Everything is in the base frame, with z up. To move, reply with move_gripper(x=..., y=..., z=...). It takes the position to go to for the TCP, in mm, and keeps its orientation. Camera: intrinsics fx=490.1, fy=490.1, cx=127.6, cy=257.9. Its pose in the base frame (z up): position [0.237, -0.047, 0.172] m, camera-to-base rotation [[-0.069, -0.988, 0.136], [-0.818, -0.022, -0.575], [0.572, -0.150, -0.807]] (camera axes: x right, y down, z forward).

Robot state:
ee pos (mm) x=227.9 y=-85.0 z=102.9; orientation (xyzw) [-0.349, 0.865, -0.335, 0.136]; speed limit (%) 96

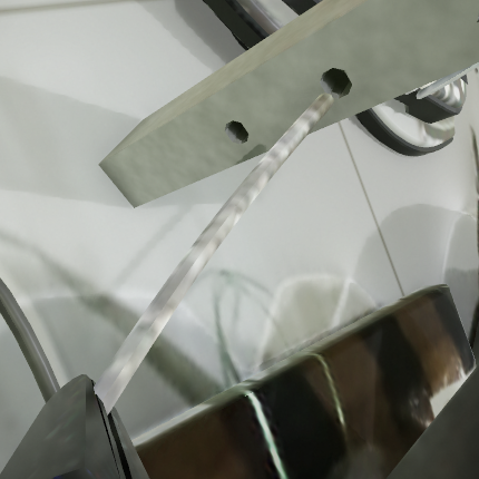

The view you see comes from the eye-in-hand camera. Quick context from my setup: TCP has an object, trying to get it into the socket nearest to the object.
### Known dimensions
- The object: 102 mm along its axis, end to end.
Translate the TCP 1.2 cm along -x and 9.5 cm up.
move_gripper(x=215.9, y=-85.0, z=197.9)
